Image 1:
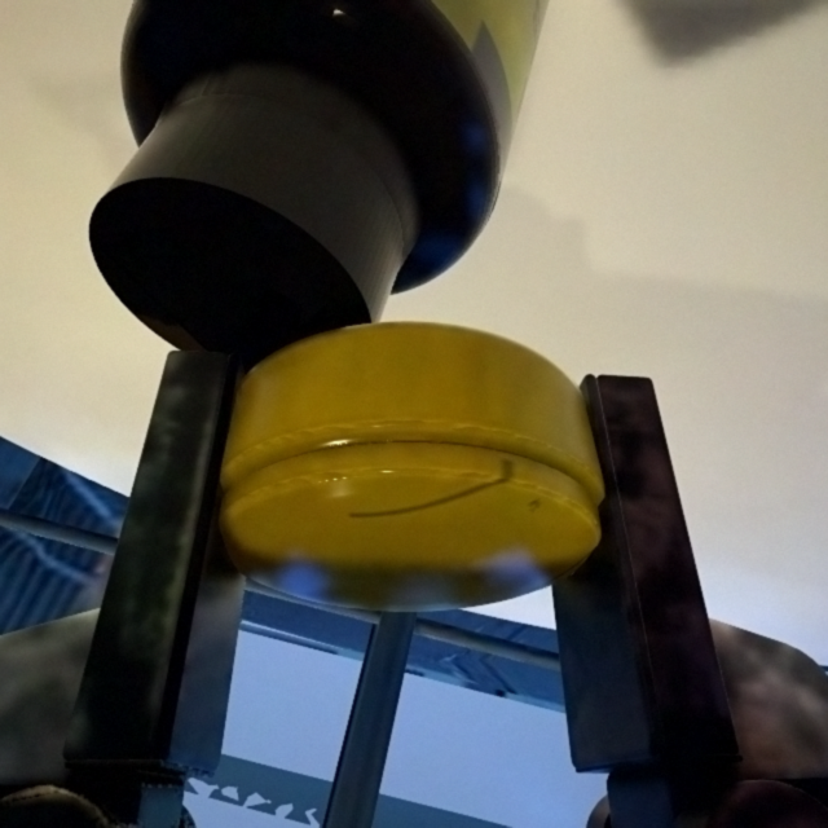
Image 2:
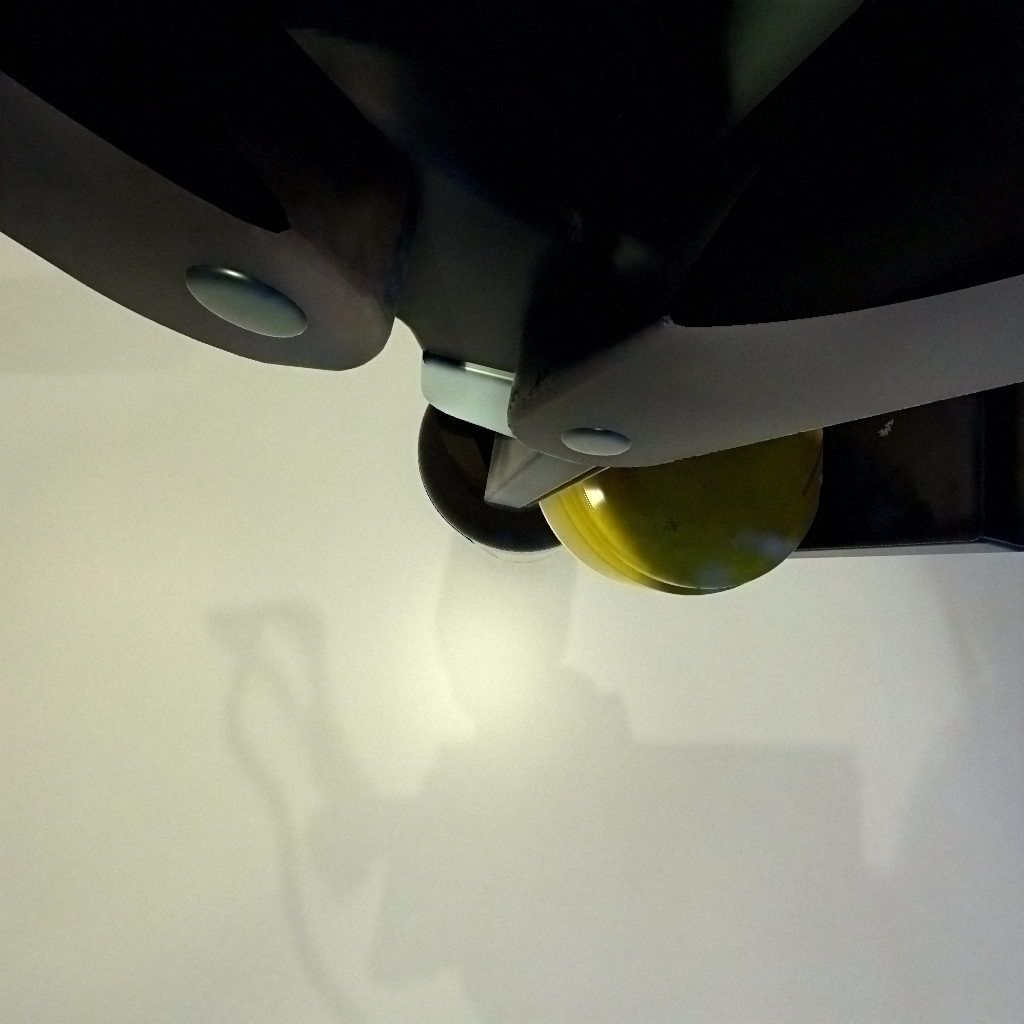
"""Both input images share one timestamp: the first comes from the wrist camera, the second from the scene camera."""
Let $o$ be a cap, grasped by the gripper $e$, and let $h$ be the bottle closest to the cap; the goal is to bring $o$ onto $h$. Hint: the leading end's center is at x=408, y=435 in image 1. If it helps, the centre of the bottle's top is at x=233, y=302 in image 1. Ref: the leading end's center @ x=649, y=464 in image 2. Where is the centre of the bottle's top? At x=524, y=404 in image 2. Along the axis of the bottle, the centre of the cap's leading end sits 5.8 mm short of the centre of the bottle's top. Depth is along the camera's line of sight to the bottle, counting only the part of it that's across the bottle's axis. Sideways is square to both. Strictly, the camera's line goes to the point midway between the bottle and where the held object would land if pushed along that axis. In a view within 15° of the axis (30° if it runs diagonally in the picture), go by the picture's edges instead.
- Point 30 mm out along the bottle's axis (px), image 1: x=100, y=561
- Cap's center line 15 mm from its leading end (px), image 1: x=408, y=561
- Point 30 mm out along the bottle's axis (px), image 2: x=529, y=307
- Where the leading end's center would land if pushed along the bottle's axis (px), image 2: x=639, y=472
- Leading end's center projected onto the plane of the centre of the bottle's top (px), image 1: x=419, y=394
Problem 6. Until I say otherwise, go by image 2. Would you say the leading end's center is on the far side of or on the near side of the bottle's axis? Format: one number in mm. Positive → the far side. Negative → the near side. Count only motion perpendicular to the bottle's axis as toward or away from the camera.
-2.6
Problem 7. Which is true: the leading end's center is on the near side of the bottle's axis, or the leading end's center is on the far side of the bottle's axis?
Near side
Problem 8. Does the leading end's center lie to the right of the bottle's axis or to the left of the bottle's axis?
Right
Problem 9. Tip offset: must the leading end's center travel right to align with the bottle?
No
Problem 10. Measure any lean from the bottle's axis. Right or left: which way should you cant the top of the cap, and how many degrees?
Left, 13 degrees
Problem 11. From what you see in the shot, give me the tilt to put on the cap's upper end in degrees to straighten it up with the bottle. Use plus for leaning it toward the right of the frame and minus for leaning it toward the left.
-13°
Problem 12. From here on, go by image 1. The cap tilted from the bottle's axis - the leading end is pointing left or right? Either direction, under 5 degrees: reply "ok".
Left
